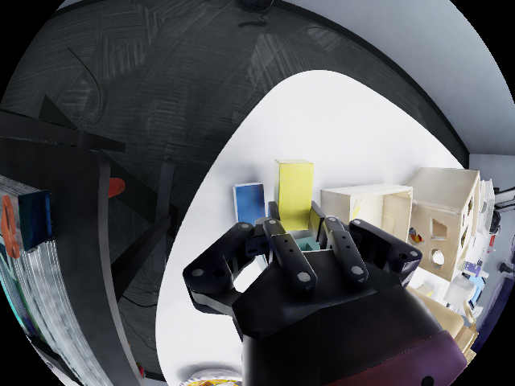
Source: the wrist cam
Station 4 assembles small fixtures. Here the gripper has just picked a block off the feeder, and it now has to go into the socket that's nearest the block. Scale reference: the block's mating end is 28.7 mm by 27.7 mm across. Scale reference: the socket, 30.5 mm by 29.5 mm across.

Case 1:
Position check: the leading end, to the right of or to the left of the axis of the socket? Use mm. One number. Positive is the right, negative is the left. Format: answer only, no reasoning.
-13.0

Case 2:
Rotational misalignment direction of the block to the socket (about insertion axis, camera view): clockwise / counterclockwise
clockwise

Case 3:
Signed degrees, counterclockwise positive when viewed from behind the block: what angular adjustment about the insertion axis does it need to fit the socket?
+10

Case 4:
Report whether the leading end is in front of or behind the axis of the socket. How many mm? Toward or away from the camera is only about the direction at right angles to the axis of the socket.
in front, 4.0 mm

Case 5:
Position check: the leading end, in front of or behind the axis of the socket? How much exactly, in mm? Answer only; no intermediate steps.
in front, 4.0 mm

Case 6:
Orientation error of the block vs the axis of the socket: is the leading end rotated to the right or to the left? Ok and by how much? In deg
0°

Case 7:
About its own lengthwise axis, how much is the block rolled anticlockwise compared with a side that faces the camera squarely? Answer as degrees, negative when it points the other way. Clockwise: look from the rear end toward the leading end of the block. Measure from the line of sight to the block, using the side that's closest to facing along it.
14

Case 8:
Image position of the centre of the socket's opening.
[300, 252]

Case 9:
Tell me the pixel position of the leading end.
[289, 224]

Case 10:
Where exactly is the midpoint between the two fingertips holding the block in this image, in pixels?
[291, 210]

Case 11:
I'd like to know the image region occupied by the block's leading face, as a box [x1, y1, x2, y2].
[273, 217, 308, 232]

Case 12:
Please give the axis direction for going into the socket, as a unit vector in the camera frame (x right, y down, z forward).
[0.02, 0.93, 0.35]

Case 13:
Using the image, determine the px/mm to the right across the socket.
0.9

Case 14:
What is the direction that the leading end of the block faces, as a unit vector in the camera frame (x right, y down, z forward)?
[0.01, 0.96, 0.30]

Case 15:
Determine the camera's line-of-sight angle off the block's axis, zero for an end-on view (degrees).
63°

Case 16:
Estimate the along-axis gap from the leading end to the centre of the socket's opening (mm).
36.2 mm

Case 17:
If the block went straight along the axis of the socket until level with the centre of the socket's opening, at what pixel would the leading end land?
[287, 253]
